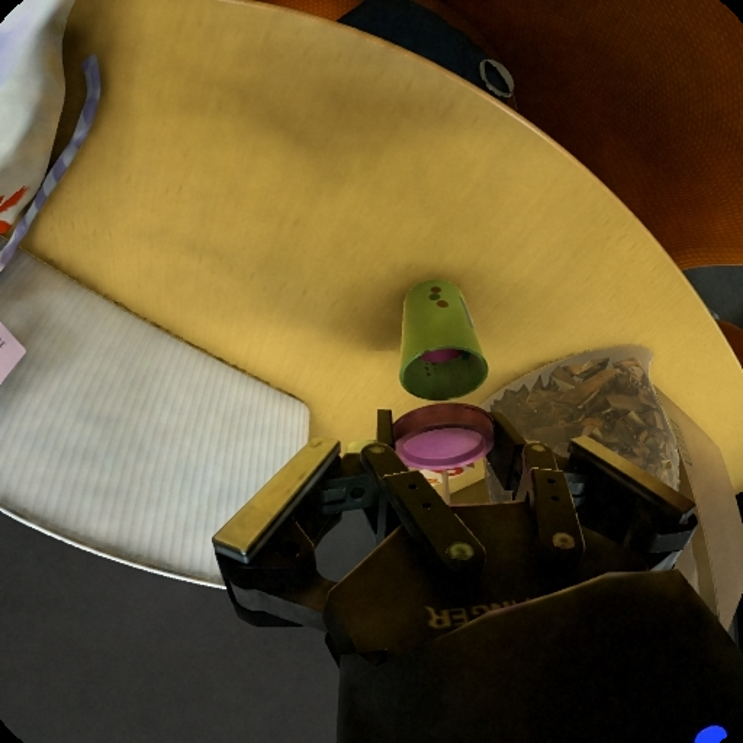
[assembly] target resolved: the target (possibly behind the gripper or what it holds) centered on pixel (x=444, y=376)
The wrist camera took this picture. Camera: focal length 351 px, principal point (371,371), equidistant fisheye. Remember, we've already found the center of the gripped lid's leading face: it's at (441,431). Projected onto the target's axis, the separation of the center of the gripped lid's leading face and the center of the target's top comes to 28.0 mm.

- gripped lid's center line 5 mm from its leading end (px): (442,441)
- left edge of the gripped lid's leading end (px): (390,437)
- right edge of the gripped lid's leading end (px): (493,424)
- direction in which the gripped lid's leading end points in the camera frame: [0.01, -0.77, 0.63]
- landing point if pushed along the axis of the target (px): (436,383)
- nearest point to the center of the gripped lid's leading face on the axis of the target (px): (450,425)
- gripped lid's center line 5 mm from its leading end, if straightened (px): (442,441)
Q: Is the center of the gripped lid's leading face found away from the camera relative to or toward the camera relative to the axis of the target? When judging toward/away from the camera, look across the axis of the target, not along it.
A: away
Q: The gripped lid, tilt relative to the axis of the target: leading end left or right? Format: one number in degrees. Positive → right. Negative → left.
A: -1
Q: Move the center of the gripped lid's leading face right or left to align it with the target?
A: right
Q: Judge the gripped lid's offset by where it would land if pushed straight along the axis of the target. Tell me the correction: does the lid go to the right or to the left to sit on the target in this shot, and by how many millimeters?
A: To the right, 4 millimeters
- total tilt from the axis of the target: 1°
